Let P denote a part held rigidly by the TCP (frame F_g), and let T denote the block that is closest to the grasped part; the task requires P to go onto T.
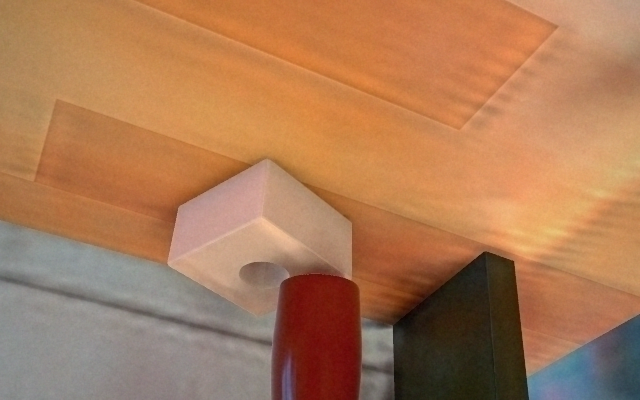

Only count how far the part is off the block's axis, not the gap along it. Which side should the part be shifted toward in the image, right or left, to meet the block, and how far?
Left, 13.2 mm
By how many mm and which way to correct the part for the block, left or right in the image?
13.2 mm left
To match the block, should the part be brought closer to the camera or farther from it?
Farther
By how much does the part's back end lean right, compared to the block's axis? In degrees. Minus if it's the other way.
0
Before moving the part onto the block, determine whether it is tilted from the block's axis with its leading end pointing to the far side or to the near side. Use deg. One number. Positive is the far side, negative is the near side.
-11
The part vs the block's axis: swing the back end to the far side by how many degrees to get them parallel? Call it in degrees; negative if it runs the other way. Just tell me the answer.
-11
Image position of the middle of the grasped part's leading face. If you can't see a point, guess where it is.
[319, 287]
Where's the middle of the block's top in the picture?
[259, 273]
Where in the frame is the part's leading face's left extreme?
[279, 284]
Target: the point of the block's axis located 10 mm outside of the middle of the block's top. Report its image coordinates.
[255, 313]
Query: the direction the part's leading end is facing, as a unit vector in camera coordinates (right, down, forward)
[0.04, -0.89, 0.46]
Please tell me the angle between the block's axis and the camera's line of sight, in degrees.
58
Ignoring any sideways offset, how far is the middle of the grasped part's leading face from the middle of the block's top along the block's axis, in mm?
5.1 mm
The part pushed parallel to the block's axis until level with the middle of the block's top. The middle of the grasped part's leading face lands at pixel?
[320, 266]
